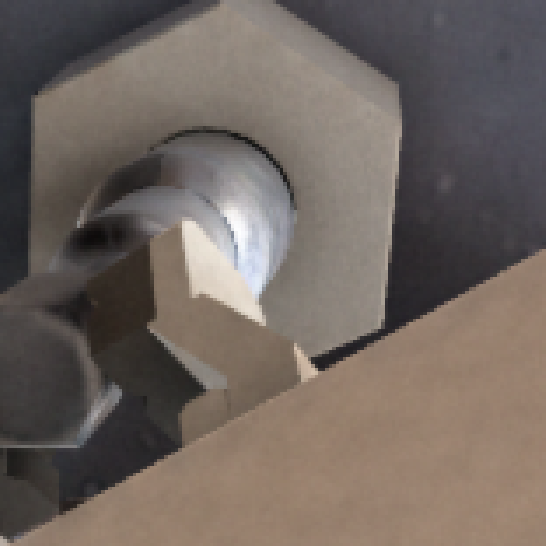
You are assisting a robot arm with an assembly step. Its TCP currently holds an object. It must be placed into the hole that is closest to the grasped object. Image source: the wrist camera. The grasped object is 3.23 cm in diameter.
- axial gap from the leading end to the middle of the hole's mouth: 3.1 mm
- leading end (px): (208, 218)
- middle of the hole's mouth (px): (208, 213)
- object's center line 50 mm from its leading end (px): (148, 272)
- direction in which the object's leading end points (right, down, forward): [0.22, -0.19, 0.96]

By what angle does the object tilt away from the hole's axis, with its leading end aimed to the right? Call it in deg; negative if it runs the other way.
7

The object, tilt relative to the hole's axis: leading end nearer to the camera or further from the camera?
further
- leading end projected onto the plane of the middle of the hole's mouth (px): (210, 213)
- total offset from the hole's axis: 0.3 mm
